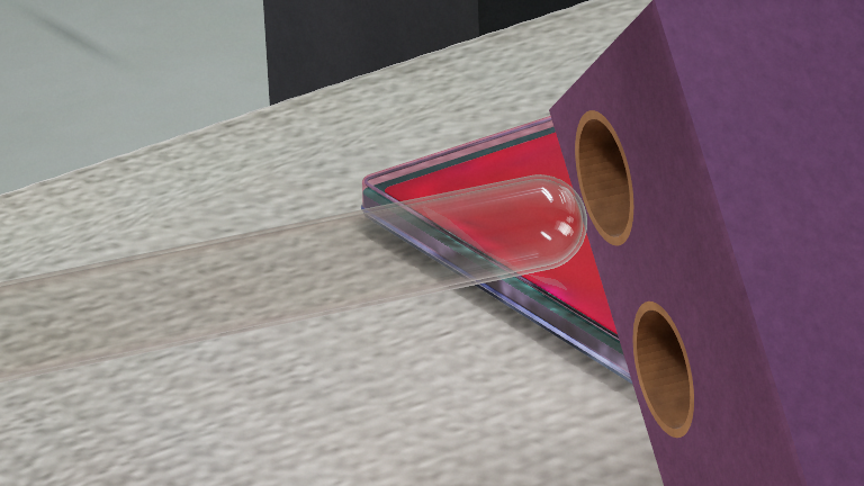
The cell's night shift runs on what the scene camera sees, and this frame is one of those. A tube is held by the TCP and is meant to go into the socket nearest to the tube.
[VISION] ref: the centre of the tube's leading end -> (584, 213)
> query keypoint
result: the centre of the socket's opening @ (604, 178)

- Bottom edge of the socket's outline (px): (616, 236)
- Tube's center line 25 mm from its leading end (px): (469, 236)
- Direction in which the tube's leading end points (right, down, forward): [0.96, -0.20, 0.21]

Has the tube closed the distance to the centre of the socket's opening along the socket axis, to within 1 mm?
No
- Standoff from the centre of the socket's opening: 6.5 mm
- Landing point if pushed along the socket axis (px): (613, 207)

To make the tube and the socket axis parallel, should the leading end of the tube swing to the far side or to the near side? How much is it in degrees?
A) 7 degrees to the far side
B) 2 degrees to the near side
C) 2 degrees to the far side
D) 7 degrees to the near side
A

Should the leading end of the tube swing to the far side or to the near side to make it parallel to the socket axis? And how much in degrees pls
7 degrees to the far side

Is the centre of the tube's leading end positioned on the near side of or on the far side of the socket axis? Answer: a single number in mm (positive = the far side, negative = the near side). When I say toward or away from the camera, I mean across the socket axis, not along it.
-1.5

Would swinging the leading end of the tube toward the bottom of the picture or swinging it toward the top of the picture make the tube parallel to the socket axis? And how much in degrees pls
1 degree up

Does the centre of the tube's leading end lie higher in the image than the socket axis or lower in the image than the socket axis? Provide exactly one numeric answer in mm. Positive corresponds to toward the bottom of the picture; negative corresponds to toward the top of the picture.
6.3

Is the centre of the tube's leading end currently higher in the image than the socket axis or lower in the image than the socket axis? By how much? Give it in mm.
6.3 mm lower
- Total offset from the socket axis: 6.5 mm
